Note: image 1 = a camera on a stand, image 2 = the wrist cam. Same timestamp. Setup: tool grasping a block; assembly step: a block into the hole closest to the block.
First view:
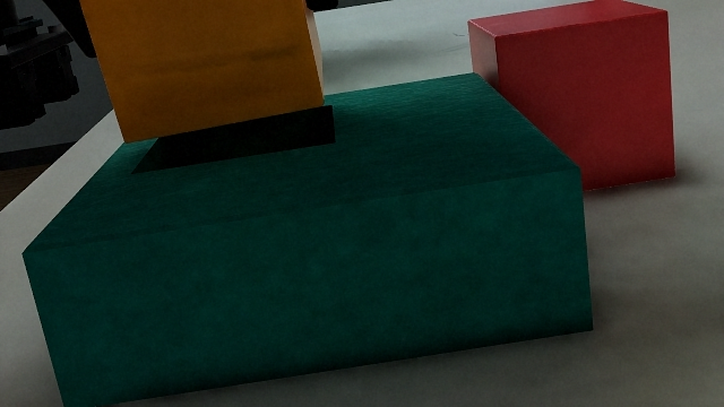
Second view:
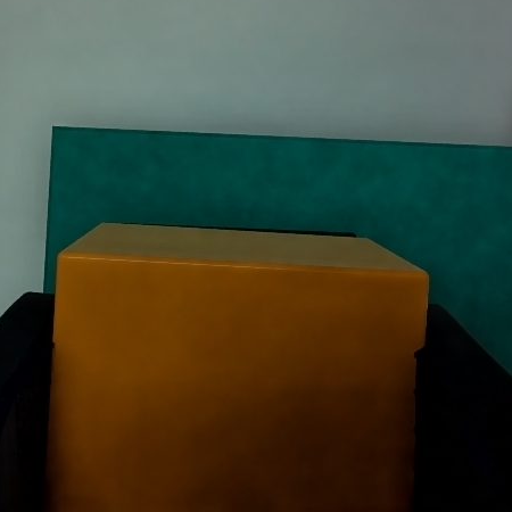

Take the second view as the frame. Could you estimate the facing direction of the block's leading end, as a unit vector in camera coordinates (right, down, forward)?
[0.02, -0.04, 1.00]
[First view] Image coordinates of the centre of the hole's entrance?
(241, 136)
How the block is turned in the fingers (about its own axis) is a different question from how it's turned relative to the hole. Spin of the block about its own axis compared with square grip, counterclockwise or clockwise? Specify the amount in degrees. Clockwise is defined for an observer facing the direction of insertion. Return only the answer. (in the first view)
clockwise, 1°
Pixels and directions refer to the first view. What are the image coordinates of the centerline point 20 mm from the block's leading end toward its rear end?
(208, 3)
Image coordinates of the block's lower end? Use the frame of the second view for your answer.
(227, 363)
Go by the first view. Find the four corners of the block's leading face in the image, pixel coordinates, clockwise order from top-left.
(155, 85), (322, 52), (324, 106), (123, 145)
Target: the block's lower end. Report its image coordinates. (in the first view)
(232, 95)
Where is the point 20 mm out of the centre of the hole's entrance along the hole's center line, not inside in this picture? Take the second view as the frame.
(234, 368)
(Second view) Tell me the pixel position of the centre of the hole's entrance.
(225, 355)
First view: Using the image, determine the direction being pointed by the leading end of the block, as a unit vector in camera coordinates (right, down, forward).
[0.18, 0.89, 0.42]
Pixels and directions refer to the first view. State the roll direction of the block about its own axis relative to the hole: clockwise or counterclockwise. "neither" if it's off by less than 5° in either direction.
neither
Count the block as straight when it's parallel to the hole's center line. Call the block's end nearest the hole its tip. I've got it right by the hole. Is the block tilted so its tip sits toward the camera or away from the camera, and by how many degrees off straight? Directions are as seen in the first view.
Tip away from the camera, 7°
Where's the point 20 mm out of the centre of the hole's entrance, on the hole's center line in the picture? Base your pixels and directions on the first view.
(224, 45)
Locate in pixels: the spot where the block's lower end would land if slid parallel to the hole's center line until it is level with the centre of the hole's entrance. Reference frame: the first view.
(240, 136)
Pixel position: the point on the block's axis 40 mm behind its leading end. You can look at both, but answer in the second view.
(231, 446)
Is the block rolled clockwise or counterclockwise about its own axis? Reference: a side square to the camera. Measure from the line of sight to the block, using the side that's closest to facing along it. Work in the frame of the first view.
clockwise
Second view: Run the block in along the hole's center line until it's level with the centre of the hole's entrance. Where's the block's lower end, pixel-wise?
(224, 357)
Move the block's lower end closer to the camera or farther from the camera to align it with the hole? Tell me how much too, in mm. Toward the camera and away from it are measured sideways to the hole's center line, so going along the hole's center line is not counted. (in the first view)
farther, 0.3 mm
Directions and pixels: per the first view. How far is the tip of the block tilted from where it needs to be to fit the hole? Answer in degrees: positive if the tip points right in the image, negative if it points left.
+3°
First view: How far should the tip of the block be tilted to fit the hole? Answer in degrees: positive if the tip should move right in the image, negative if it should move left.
-3°
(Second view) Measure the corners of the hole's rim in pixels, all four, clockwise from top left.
(102, 222), (357, 232), (351, 492), (89, 482)
